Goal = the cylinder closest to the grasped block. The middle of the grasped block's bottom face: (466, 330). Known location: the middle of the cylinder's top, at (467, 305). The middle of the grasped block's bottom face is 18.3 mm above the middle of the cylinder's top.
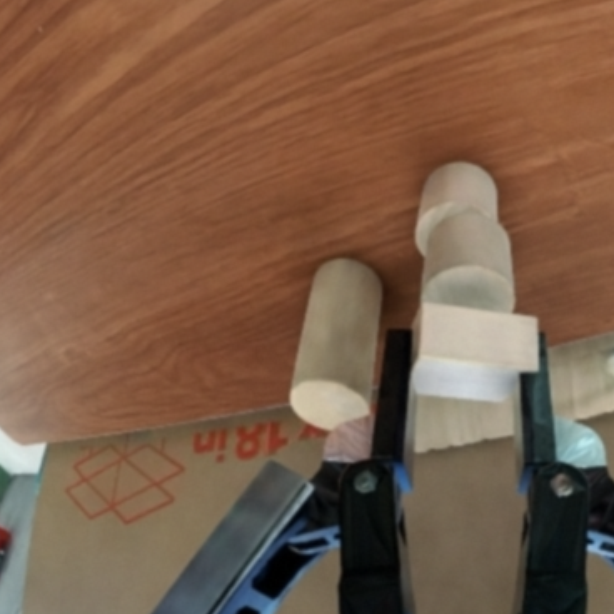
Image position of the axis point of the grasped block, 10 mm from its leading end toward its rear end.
(465, 366)

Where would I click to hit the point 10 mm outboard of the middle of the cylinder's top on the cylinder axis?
(467, 328)

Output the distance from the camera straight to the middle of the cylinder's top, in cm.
16.1 cm

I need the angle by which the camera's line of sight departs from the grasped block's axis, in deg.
66.6 degrees

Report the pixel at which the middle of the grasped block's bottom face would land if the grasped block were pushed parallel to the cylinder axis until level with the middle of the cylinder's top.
(467, 287)

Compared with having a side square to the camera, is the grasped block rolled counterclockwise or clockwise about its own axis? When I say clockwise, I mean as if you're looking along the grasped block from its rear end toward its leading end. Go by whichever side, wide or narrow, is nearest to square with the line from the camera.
Clockwise

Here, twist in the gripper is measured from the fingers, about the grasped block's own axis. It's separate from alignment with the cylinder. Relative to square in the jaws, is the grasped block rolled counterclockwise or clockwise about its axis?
Clockwise

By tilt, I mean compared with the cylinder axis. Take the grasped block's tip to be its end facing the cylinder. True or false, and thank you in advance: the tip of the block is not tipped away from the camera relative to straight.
True

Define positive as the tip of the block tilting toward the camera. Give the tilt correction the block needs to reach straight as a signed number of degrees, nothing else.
-22.6

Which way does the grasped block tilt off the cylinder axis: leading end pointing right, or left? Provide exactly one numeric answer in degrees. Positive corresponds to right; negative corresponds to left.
0.3

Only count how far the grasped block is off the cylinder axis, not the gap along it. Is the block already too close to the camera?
Yes

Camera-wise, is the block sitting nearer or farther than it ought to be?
nearer
